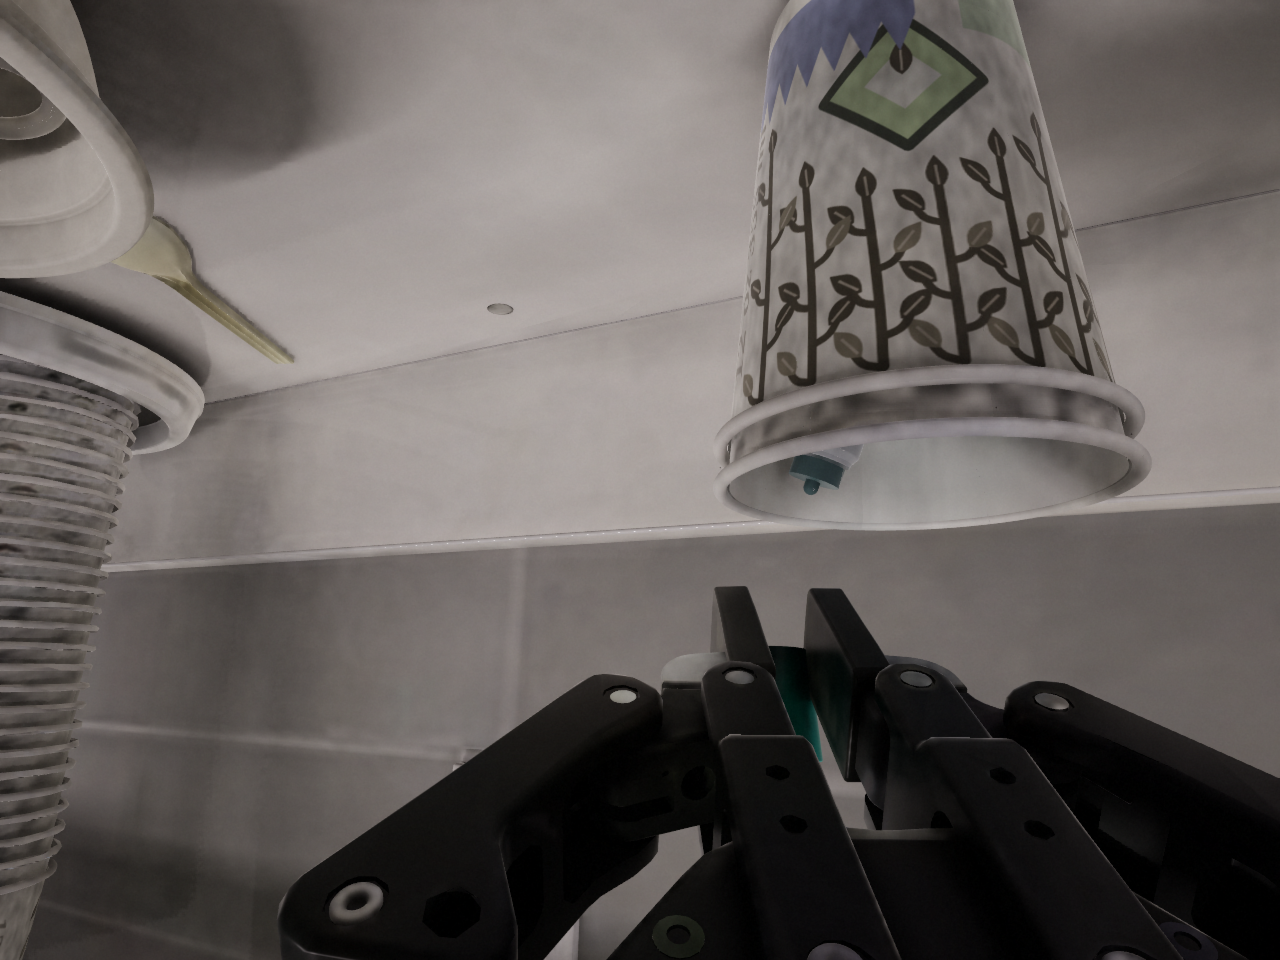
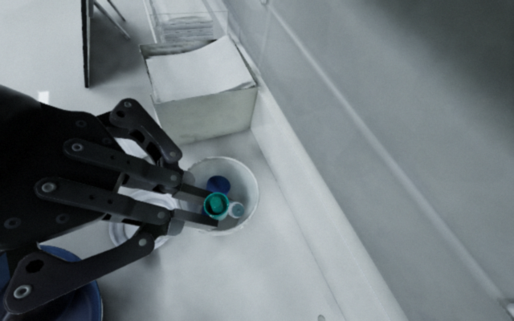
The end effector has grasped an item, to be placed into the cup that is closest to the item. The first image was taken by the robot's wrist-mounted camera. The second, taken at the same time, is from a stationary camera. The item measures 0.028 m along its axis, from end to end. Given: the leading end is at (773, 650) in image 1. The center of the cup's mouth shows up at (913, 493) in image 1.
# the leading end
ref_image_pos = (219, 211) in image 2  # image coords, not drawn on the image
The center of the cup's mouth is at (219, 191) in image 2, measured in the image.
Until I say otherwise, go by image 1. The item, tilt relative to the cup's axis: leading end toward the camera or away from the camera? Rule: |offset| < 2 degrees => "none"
away
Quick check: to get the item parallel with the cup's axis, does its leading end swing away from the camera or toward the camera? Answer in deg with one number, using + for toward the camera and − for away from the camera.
+5
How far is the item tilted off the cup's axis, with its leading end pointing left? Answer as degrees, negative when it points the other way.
+1
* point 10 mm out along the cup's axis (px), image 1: (916, 537)
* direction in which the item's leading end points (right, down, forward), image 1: [0.03, -0.94, 0.33]
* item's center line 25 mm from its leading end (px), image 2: (216, 203)
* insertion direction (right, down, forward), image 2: [-0.16, 0.48, 0.86]
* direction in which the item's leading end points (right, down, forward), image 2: [-0.08, 0.49, 0.87]
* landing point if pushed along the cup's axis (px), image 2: (219, 220)
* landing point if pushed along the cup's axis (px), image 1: (771, 494)
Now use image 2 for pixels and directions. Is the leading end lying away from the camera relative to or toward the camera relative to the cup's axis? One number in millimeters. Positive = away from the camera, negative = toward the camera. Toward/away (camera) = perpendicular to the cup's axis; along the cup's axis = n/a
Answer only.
-31
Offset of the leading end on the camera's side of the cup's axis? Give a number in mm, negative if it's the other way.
+31
